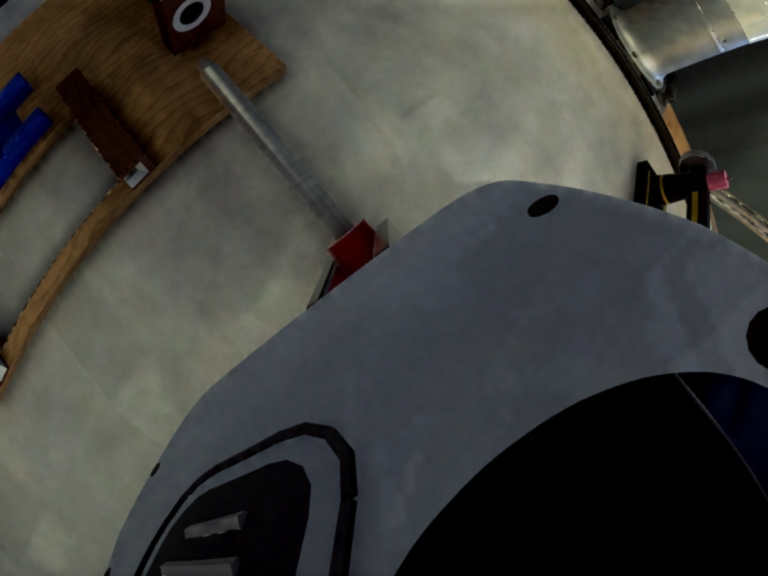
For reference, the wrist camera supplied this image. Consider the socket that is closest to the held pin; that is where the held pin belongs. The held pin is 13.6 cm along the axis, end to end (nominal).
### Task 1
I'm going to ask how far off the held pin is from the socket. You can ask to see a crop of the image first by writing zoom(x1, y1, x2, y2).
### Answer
zoom(120, 0, 280, 160)
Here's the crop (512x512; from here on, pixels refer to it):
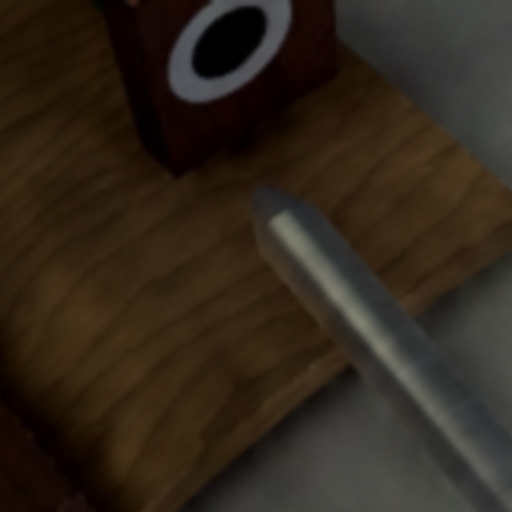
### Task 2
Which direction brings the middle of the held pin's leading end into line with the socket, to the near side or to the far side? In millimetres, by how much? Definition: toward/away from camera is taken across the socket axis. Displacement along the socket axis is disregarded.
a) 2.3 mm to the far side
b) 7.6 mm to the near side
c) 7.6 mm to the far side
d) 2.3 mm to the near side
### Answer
c
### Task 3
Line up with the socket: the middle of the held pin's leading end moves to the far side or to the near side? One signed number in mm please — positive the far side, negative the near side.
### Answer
7.6
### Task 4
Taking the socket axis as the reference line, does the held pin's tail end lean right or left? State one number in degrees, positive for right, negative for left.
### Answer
-4
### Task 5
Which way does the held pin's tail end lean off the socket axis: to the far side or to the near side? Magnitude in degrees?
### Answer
1° to the near side
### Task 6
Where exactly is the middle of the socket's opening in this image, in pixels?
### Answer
(229, 42)
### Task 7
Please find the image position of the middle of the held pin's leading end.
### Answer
(258, 194)
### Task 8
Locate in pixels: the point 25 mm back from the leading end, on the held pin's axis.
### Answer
(359, 313)
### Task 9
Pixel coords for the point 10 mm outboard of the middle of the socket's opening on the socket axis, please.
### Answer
(264, 73)
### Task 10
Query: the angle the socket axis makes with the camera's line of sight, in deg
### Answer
49
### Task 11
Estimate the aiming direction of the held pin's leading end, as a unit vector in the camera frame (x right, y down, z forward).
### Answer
[-0.62, -0.74, -0.26]
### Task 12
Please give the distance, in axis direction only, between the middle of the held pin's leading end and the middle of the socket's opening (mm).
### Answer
31.0
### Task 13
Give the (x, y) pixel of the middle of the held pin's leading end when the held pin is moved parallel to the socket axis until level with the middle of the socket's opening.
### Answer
(143, 84)
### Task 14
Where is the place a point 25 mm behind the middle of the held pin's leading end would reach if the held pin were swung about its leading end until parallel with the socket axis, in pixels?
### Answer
(370, 304)
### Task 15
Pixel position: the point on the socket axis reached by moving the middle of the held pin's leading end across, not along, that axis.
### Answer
(347, 147)
